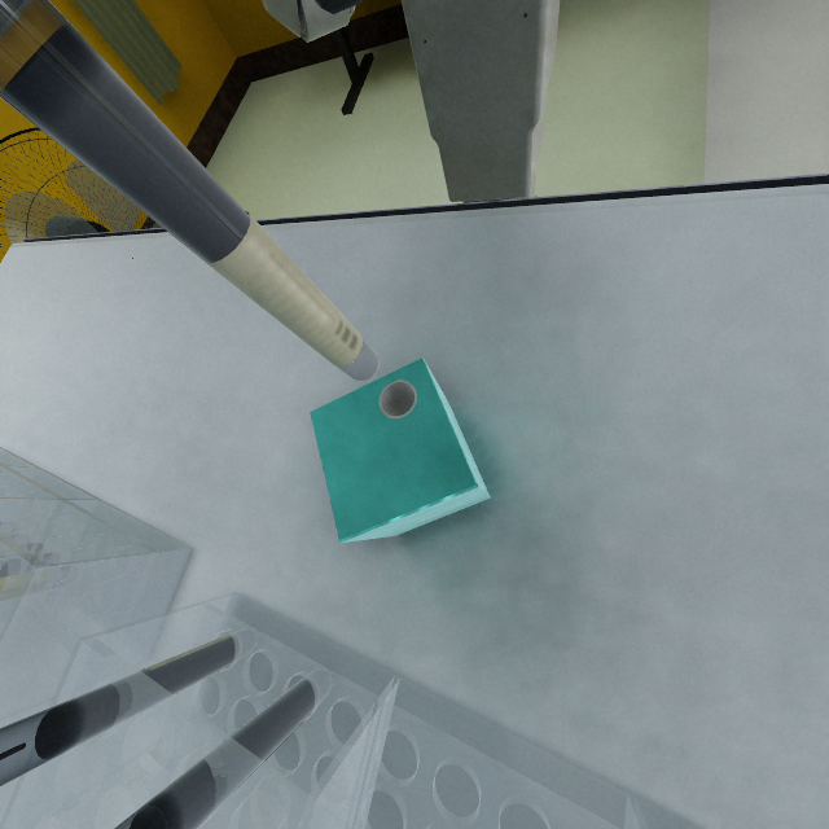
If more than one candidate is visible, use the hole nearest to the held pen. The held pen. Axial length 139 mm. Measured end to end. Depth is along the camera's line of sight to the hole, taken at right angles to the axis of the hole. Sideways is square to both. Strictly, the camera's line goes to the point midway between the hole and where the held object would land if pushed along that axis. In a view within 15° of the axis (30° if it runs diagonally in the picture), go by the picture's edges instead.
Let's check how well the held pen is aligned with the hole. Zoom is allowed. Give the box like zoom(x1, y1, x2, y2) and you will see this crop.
zoom(230, 250, 410, 430)
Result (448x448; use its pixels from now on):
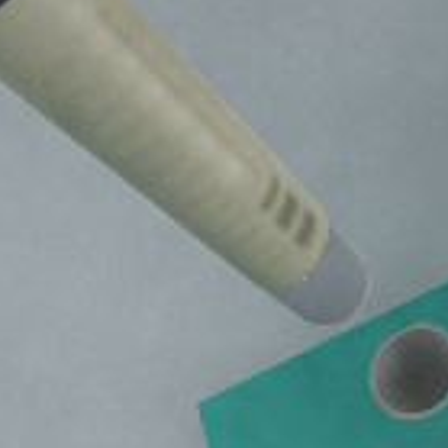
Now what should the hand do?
Tilt the held pen's top 5° closer to the camera, pivoting on its bottom. Shift the held pen 6.8 mm closer to the camera. Then slide it straight in.
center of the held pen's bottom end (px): (339, 294)
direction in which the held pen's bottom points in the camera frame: [0.36, 0.33, 0.87]
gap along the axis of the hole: 11.9 mm
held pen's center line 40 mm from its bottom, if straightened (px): (68, 16)
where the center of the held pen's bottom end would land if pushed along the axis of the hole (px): (380, 336)
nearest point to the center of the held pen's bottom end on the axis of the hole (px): (376, 331)
